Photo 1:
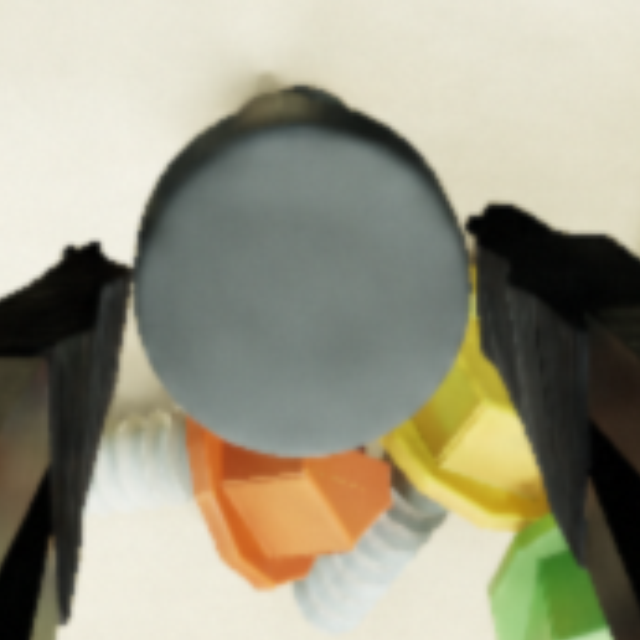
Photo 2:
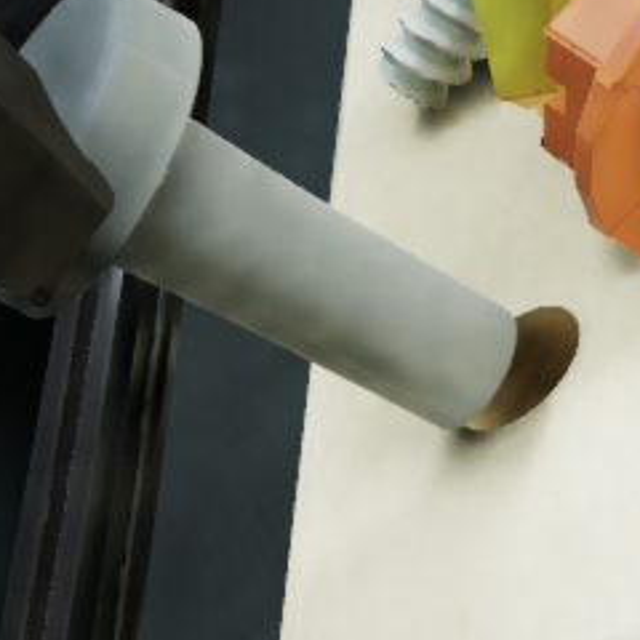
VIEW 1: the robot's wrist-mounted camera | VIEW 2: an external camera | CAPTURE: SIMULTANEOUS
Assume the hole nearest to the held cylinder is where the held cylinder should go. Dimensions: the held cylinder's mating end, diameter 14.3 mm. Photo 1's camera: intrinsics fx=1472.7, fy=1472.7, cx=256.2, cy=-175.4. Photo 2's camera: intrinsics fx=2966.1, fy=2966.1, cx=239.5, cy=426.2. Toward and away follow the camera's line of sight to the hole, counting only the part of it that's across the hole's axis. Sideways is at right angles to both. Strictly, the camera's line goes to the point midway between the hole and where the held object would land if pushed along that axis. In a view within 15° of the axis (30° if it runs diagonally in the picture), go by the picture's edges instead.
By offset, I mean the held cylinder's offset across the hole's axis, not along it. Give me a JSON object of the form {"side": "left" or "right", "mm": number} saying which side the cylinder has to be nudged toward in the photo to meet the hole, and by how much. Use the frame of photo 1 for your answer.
{"side": "right", "mm": 2.8}
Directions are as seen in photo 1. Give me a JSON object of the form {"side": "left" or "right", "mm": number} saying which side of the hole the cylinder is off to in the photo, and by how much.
{"side": "left", "mm": 2.8}
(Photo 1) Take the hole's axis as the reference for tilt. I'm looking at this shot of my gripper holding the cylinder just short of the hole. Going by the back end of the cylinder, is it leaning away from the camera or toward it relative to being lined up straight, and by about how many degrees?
Toward the camera, 15°
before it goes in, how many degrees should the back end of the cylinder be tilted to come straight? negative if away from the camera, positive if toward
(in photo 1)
-15°
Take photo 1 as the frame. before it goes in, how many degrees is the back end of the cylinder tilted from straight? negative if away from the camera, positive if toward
+15°
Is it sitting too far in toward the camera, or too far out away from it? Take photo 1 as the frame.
Too far in toward the camera
